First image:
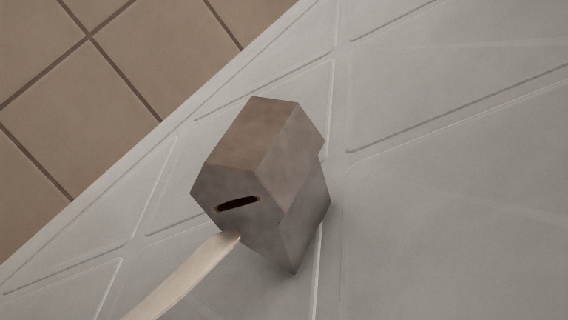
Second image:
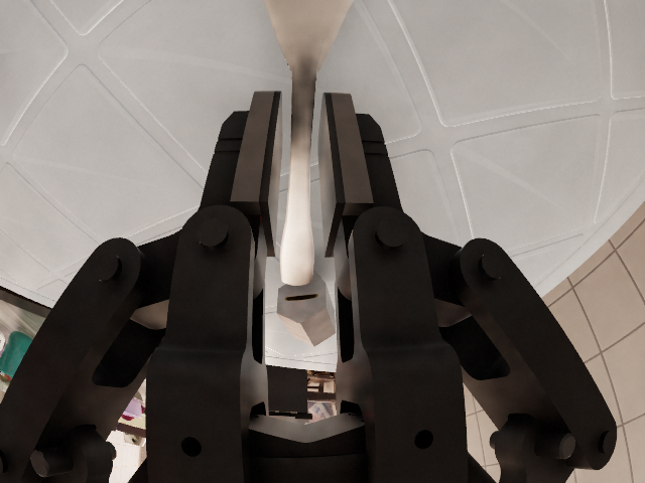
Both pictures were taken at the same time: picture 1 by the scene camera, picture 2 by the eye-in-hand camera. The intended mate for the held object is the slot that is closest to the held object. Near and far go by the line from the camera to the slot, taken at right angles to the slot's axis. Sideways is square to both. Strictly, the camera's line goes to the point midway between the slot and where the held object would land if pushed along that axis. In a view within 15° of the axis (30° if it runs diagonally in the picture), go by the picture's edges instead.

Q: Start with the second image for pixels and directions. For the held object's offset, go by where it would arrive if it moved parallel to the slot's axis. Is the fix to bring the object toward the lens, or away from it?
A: Toward the lens, 4 mm.
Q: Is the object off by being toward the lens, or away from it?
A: Away from the lens, 4 mm.
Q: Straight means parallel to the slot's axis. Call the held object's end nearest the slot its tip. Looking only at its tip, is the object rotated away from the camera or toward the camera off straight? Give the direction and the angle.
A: Away from the camera, 14°
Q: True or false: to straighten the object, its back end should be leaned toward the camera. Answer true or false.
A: false
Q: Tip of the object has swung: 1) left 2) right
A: 1
